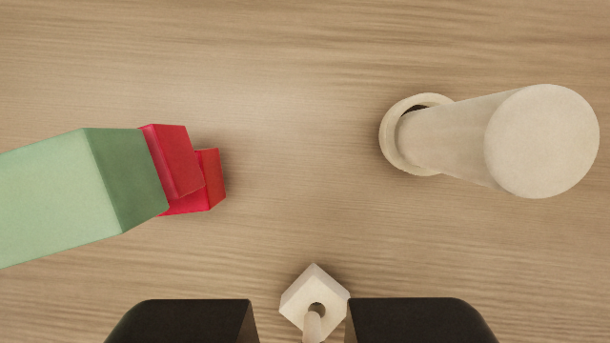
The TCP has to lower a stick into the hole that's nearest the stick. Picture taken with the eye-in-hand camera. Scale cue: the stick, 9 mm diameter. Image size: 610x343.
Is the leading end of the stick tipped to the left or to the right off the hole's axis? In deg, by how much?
1° right
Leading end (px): (312, 318)
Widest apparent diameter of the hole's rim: 17 px
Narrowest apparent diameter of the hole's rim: 16 px
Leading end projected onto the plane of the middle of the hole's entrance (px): (312, 316)
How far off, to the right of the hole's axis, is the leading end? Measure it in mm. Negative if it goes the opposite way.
-2.7
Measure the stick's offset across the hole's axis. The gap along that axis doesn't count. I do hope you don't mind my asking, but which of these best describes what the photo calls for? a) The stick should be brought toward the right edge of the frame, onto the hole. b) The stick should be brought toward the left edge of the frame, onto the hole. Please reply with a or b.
a
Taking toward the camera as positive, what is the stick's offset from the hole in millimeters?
-3.3 mm
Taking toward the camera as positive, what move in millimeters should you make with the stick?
3.3 mm
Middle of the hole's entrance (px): (316, 310)
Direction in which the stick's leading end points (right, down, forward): [0.03, -0.12, 0.99]
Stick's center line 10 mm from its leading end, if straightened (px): (312, 330)
